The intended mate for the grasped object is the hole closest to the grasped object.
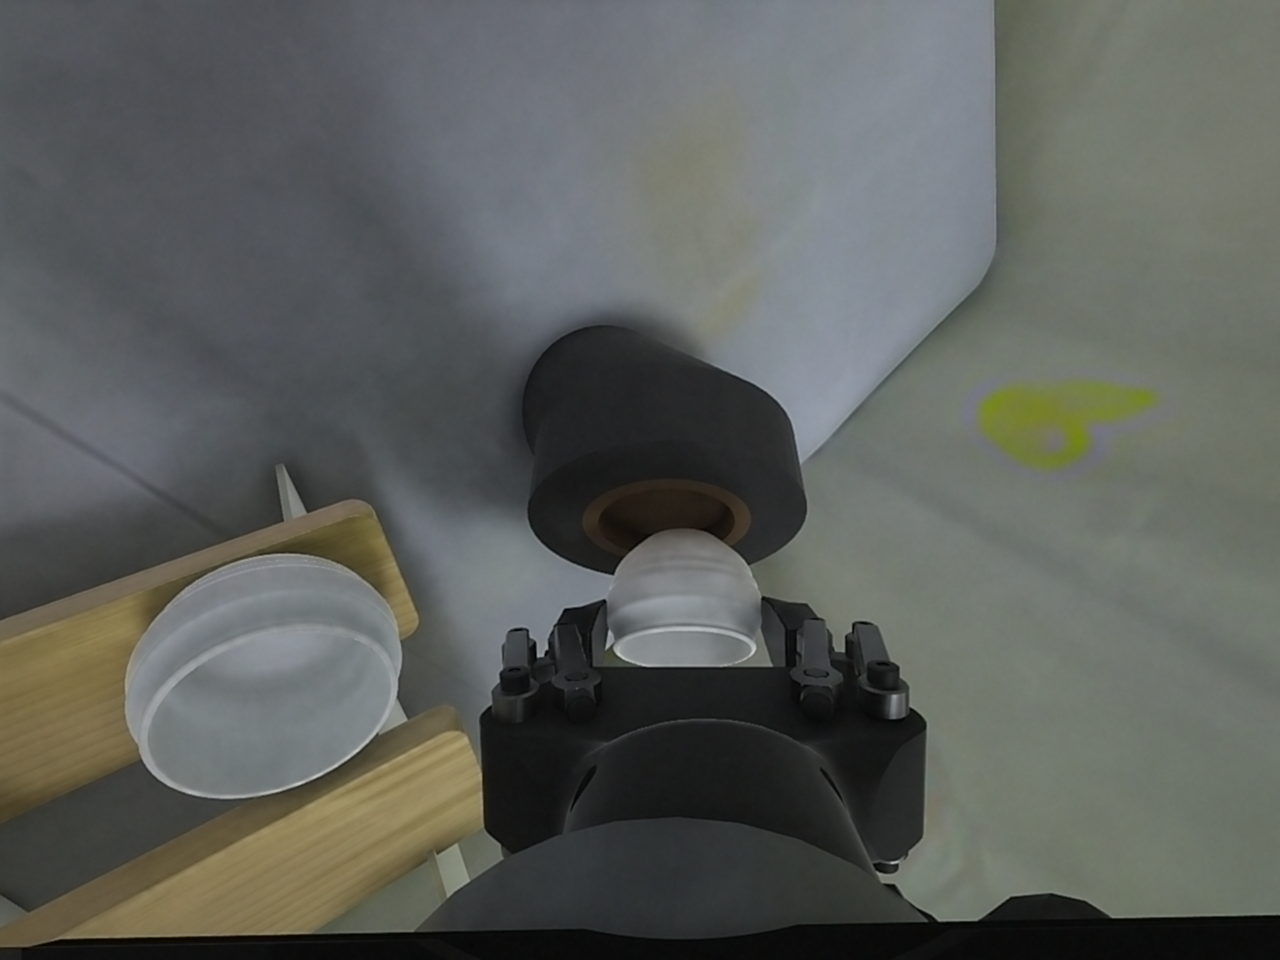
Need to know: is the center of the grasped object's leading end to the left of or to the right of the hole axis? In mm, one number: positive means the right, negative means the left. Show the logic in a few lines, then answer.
Leading end at [681, 544], hole at [666, 525]
Gap along the axis ≈ 4.0 mm
Pushed straight in, it lands at [681, 536]
Its miss has a component of 14.6 px to the right
Scale that way ≈ 2.4 px/mm
Offset = 14.6 / 2.4 = 6.1 mm
Final answer: 6.1
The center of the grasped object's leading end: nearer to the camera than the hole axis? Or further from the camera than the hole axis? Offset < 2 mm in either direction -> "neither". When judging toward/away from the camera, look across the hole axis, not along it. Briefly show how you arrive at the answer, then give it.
Leading end at [681, 544], hole at [666, 525]
Gap along the axis ≈ 4.0 mm
Pushed straight in, it lands at [681, 536]
Its miss has a component of 11.6 px further from the camera
Scale that way ≈ 1.15 px/mm
Offset = 11.6 / 1.15 = 10.1 mm
Final answer: further
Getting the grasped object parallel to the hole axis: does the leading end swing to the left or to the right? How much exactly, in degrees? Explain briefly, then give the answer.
Leading end at [681, 544]
30 mm back along its center line: [683, 613]
If it were straight, that would be at [684, 613]
The difference has a component of 1.0 px to the left
At about 2.56 px/mm, that's 1.0 / 2.56 = 0.4 mm
Its rear end leans asin(0.4 / 30) = 1° that way, so its leading end points to the right
Final answer: left, 1°
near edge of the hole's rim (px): [664, 488]
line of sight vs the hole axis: 61°
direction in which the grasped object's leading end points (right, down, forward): [0.02, -0.84, 0.54]
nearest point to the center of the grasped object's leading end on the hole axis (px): [666, 533]
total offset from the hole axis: 11.8 mm
